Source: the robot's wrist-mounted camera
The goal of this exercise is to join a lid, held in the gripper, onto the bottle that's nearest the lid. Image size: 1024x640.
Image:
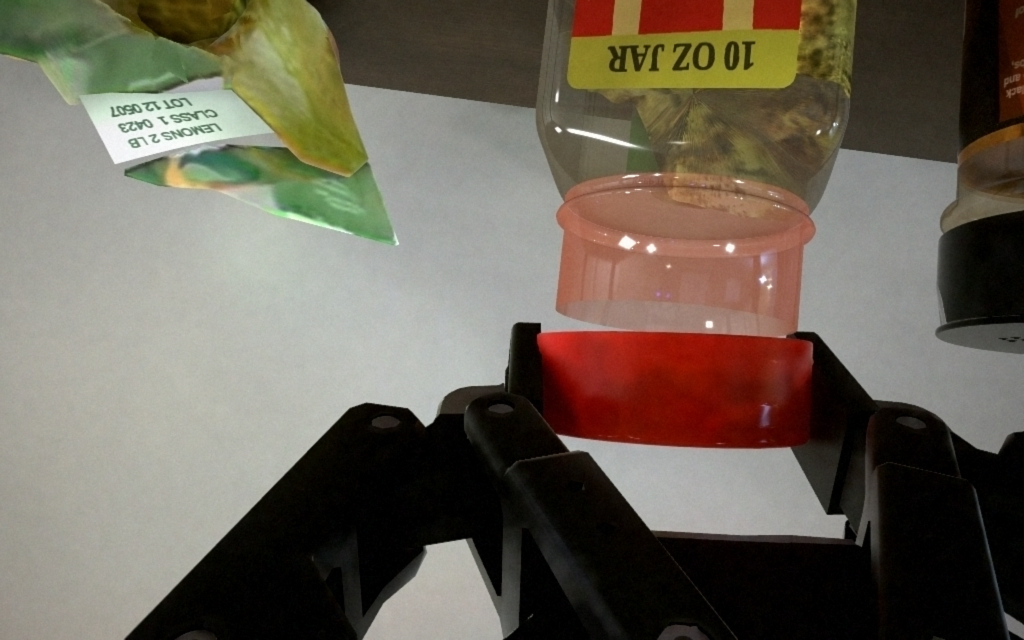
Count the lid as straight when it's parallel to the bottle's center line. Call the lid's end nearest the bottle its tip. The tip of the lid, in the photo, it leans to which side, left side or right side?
left
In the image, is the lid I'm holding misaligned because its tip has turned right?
No
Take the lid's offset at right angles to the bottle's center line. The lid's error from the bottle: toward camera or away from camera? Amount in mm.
Away from camera, 2.8 mm.
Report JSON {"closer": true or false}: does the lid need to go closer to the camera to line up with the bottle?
{"closer": true}
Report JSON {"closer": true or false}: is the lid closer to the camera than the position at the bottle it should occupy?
{"closer": false}
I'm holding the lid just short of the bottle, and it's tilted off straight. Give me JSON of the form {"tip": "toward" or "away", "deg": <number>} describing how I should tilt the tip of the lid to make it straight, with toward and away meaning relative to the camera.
{"tip": "away", "deg": 4}
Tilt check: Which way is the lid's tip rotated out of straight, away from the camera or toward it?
The tip is rotated 4° toward the camera.
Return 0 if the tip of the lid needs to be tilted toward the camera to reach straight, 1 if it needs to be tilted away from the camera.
1
